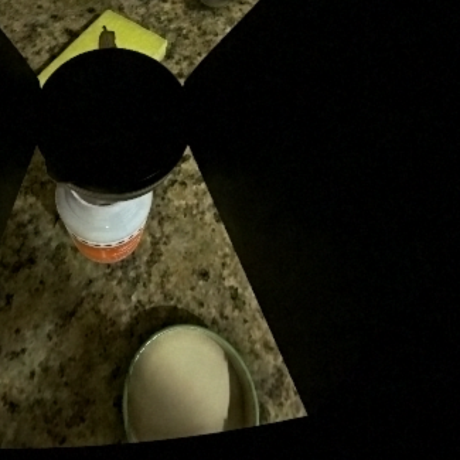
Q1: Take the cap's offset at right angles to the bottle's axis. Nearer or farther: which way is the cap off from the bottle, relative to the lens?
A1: Nearer
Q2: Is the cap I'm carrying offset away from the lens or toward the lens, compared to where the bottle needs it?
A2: It's offset toward the lens.
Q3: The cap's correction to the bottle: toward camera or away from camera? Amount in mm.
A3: Away from camera, 11 mm.
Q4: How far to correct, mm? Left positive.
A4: 4 mm
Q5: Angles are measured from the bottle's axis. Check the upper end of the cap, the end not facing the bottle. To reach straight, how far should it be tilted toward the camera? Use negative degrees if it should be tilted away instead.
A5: -6°
